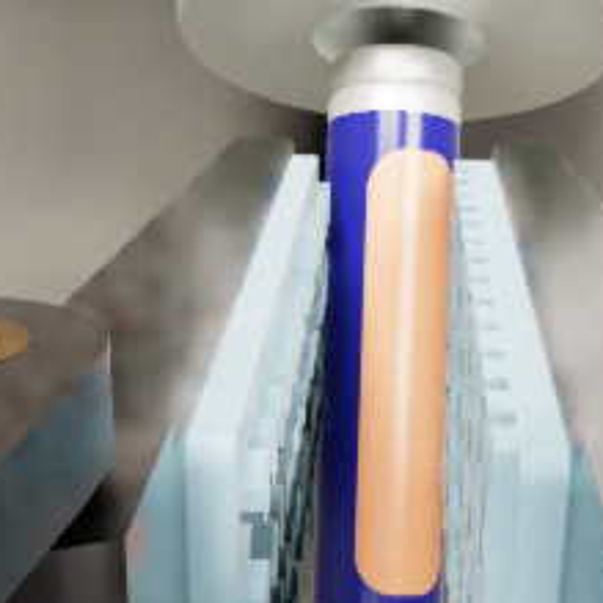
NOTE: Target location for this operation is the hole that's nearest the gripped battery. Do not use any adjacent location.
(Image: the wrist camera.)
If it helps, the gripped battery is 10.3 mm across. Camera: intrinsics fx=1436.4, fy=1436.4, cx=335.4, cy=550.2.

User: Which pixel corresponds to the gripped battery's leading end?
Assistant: (396, 50)
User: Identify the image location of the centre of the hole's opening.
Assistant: (399, 44)
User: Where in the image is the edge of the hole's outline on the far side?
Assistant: (397, 78)
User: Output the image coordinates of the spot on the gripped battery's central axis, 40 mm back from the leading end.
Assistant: (378, 564)
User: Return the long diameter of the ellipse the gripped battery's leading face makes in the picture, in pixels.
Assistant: 130 px
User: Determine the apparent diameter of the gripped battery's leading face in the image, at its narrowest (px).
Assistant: 42 px
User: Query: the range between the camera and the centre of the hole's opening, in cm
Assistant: 11.8 cm
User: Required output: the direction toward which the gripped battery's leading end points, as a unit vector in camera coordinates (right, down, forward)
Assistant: [0.03, -1.00, -0.03]
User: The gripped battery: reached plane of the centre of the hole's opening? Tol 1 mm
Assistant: Yes
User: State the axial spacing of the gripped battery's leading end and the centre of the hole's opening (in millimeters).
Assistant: 0.5 mm
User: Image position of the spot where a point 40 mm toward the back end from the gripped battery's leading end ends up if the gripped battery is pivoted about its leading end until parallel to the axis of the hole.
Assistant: (367, 563)
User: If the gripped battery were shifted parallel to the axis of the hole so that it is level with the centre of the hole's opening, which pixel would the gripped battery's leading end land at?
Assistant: (396, 44)
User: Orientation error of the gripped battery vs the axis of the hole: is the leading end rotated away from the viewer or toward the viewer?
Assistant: Toward
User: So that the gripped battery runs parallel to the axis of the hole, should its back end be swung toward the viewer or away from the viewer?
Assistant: Toward
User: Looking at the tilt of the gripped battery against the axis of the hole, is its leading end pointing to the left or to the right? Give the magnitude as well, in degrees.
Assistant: Left, 1°
